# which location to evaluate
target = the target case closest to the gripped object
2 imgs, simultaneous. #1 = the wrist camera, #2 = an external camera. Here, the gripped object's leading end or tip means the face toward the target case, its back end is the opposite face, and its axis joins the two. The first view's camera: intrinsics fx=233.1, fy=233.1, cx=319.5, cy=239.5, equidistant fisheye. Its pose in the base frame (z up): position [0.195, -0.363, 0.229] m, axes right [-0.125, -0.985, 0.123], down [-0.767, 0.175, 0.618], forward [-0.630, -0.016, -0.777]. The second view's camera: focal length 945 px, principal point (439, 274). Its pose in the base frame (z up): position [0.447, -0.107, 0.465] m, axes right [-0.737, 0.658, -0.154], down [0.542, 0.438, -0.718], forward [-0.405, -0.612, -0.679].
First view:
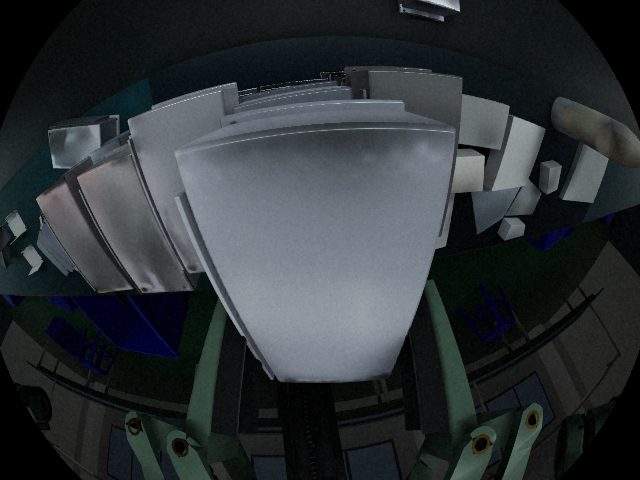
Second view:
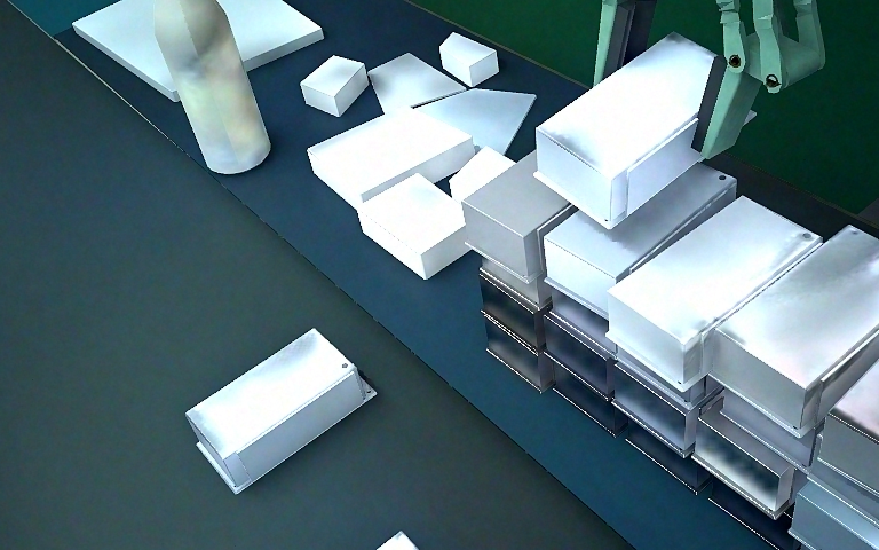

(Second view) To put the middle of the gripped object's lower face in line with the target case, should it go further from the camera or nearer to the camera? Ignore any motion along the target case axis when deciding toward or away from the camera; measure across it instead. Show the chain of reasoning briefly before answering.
The second view: leading end at (646, 144), target case at (643, 207)
The first view: leading end at (323, 258), target case at (305, 199)
Let g be the gap along the axis, d the offset away from the second view's camera, and s the offset to the right in the second view
s ≈ 1.7 mm
In the second view it looks 32.3 mm out along the axis: 0.76 g + 0.64 d = 32.3
In the first view it looks 3.4 mm across the axis (right is positive): 0.66 d - 0.75 s = 3.4
Solving: g = 36.5 mm, d = 7.1 mm
Answer: Nearer

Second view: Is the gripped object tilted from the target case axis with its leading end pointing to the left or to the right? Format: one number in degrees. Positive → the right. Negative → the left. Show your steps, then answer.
Leading end at (646, 144)
30 mm back along its center line: (649, 100)
If it were straight, that would be at (645, 95)
The difference has a component of 3.5 px to the right
At about 2.07 px/mm, that's 3.5 / 2.07 = 1.7 mm
Its back end leans asin(1.7 / 30) = 3° that way, so its leading end points to the left
Answer: -3

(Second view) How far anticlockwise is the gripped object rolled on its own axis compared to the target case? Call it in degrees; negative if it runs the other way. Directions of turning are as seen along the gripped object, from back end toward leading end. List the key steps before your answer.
Across its leading end, its midline runs from (607, 120) to (686, 170)
Matched to the target case, that would run from (606, 121) to (688, 168)
So it's rolled about 3° clockwise
Answer: -3

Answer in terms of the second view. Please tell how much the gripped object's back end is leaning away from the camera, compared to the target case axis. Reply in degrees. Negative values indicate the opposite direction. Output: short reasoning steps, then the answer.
If it were straight, the gripped object would be seen about 54° from end-on
It's seen about 46° from end-on
Its back end leans 54 - 46 = 8° nearer to the camera, so its leading end points further from the camera
Answer: -8
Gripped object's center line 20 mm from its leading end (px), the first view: (323, 298)
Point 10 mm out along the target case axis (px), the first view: (307, 209)
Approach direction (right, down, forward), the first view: [-0.12, -0.62, 0.78]
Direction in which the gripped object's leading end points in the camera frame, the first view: [0.02, -0.58, 0.81]
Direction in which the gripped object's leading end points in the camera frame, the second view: [0.12, 0.61, 0.78]
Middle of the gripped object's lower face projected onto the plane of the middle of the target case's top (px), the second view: (646, 198)
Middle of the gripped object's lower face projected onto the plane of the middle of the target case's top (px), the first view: (314, 209)

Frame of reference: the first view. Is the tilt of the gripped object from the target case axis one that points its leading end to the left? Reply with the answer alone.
No

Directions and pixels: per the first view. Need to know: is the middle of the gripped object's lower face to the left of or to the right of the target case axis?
Right

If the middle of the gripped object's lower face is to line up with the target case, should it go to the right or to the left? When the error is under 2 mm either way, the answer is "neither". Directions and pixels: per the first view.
Left
